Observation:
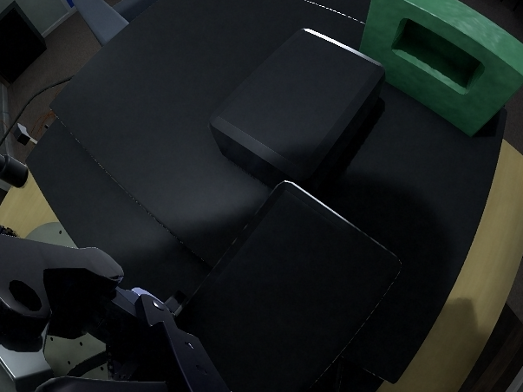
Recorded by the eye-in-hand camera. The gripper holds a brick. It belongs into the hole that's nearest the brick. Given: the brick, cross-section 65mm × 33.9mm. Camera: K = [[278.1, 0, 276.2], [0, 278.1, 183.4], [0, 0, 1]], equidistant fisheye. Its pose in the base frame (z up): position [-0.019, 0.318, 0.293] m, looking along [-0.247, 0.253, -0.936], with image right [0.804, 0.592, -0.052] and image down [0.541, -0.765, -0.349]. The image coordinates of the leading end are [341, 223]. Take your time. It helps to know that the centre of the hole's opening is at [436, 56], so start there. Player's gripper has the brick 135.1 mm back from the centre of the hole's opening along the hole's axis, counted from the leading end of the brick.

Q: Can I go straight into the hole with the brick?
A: No. Swing the brick's tail end 5° toward the camera, pivoting on its leading end. Move the brick 4.1 mm toward the camera. Then slide it straight in.

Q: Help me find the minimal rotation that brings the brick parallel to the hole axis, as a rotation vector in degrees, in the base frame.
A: [-5, 0, 1]

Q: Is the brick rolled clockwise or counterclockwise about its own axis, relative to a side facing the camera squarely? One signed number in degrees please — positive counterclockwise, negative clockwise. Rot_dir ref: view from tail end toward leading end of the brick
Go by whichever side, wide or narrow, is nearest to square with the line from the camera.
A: -3

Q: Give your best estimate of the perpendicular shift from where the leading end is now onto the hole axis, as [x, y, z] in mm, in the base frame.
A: [-0.1, 0.0, 4.1]

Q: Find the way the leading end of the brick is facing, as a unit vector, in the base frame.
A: [0.02, 1.00, 0.09]

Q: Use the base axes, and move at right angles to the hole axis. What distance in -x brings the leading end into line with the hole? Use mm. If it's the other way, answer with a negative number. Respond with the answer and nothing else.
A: 0.1

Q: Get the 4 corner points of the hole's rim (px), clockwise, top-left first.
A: [402, 15], [487, 66], [464, 97], [389, 50]

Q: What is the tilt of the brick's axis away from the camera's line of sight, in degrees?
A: 79°

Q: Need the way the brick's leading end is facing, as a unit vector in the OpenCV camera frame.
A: [0.60, -0.78, 0.16]

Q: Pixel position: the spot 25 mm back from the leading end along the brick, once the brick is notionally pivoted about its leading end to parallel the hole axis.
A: [310, 268]
